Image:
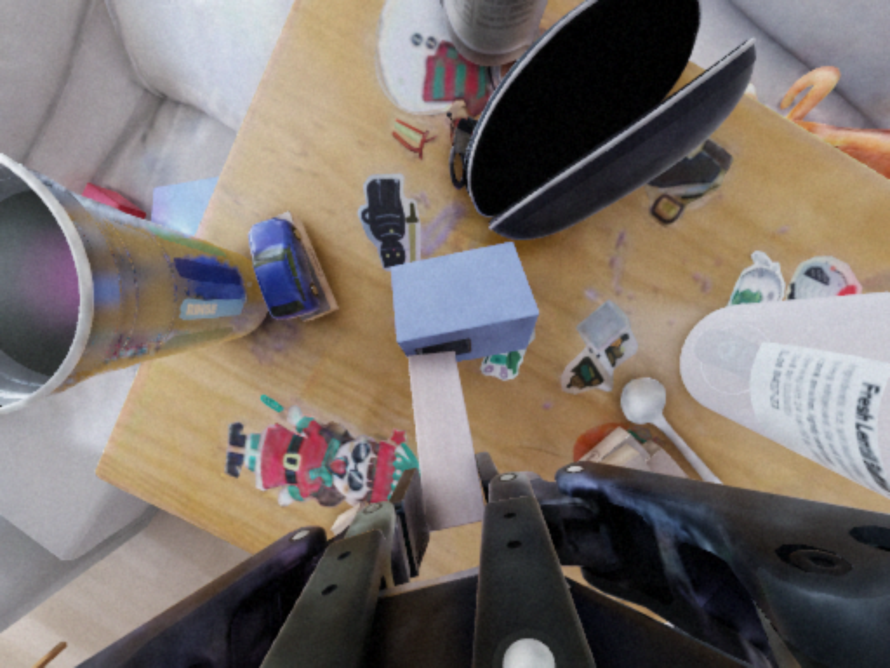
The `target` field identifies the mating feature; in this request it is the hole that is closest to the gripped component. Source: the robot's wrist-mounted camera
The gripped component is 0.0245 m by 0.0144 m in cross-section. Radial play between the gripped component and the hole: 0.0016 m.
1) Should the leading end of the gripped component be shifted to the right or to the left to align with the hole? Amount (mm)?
7.9 mm right

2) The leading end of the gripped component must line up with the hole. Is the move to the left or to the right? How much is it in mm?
7.9 mm right

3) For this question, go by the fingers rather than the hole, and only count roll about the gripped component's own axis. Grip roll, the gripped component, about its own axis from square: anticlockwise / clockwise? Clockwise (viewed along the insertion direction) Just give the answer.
clockwise

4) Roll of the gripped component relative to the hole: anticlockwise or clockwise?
clockwise

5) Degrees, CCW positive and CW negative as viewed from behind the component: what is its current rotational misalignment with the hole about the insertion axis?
-12°

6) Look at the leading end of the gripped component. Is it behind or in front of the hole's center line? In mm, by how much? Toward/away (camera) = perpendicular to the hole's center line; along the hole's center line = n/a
Unclear from this view: somewhere between 5.0 mm in front and 6.0 mm behind. A closer look or another angle would help.

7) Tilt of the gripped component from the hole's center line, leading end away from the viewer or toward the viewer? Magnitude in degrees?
0°

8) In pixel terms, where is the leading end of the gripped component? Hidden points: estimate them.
x=431, y=358

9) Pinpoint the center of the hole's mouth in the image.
x=444, y=350

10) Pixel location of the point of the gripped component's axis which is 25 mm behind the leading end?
x=437, y=403

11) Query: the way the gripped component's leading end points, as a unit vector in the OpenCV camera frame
[-0.16, -0.87, 0.47]

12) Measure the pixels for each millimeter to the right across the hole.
1.8

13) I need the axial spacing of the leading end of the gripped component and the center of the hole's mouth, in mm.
3.2

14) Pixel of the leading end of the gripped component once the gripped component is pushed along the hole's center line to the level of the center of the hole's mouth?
x=430, y=353

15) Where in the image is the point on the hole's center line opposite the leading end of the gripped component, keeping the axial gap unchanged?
x=445, y=355
